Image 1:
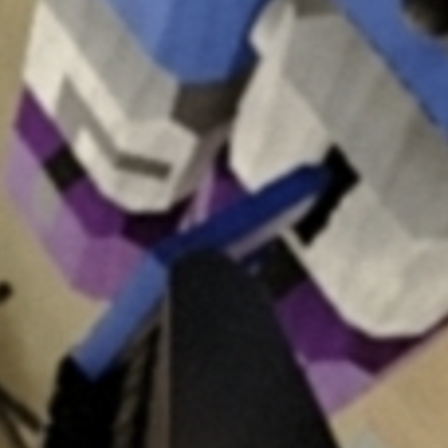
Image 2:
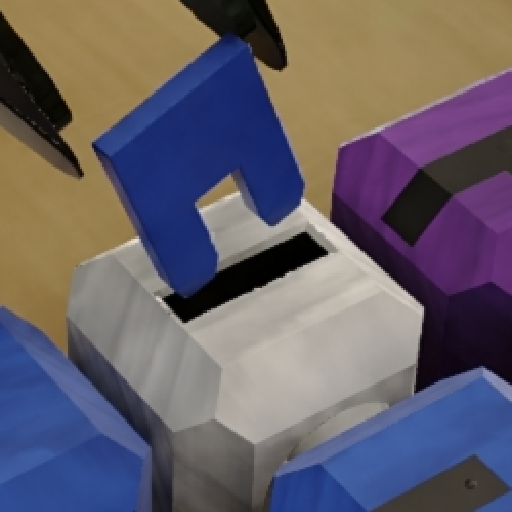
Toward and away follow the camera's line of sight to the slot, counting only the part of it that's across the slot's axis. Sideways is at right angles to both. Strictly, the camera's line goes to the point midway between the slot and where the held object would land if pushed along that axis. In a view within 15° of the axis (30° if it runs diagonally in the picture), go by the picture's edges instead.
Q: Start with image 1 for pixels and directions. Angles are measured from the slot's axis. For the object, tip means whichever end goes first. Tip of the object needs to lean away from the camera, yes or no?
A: No
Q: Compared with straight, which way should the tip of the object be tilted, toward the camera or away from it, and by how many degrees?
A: Toward the camera, 19°
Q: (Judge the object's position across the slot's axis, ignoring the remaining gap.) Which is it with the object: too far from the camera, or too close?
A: Too close to the camera, 0.7 mm.
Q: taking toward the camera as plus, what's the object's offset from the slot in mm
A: +0.7 mm
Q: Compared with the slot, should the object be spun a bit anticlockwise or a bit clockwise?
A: clockwise
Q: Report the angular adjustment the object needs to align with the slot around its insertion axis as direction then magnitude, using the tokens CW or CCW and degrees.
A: CW 2
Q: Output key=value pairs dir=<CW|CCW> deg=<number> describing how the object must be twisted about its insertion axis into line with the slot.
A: dir=CW deg=2
